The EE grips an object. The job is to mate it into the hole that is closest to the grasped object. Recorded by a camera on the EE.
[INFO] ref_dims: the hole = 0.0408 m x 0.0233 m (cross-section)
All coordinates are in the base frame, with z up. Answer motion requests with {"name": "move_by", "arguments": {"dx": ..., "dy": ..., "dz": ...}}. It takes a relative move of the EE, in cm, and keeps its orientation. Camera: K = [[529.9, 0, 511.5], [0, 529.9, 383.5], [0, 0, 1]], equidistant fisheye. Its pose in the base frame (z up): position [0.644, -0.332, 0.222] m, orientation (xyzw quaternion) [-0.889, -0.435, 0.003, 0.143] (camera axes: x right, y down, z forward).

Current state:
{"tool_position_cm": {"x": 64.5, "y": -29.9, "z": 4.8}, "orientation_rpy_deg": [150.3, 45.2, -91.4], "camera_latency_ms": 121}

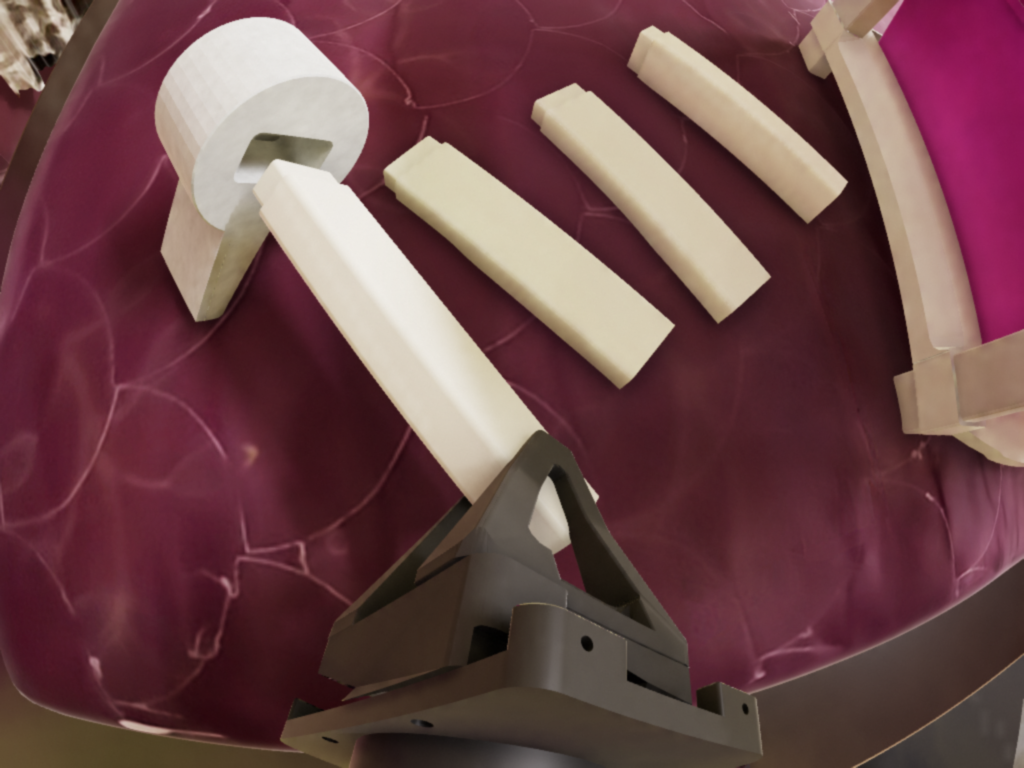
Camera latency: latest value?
121 ms

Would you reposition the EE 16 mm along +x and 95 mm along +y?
{"name": "move_by", "arguments": {"dx": 1.6, "dy": 9.5, "dz": 0.0}}

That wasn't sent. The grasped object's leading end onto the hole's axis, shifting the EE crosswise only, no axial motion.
{"name": "move_by", "arguments": {"dx": 0.0, "dy": 0.2, "dz": 0.2}}
